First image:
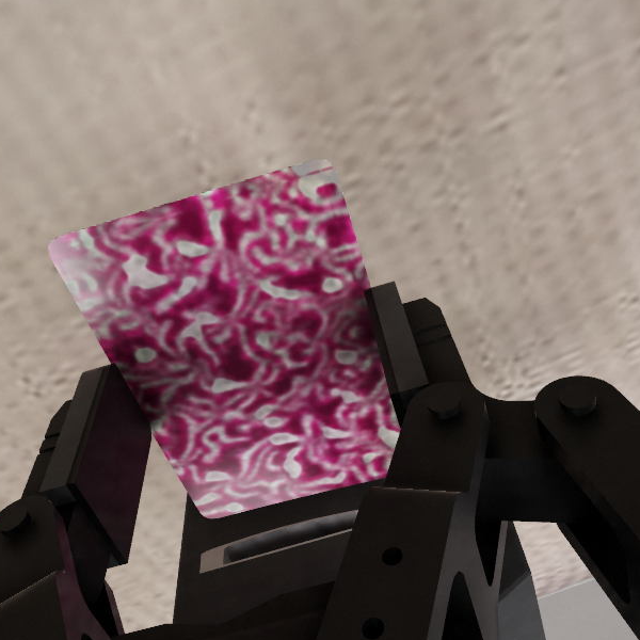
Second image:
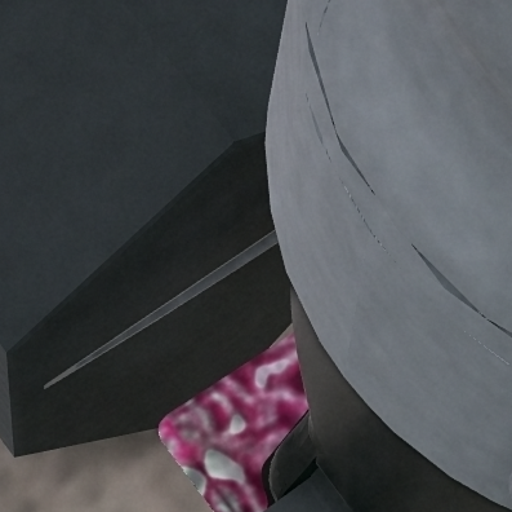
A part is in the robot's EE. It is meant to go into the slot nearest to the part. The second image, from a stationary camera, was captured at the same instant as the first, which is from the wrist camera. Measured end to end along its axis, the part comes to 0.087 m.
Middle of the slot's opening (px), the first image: [334, 523]
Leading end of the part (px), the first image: [313, 494]
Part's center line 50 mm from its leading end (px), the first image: [248, 347]
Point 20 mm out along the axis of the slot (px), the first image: [313, 475]
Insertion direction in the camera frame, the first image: [0.29, 0.79, 0.53]
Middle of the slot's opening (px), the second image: [221, 273]
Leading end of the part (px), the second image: [285, 337]
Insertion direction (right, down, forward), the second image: [-0.58, -0.75, 0.30]
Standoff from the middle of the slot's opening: 17.6 mm
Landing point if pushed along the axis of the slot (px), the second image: [226, 262]
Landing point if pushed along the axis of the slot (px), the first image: [332, 535]

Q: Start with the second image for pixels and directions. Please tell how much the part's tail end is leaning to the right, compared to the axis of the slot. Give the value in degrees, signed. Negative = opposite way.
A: -0.5

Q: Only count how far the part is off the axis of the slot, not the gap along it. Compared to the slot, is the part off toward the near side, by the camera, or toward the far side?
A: Toward the near side, 3.4 mm.

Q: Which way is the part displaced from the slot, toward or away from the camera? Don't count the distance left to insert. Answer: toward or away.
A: toward

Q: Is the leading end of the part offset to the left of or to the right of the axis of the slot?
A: Right

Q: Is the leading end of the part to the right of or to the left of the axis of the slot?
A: Right
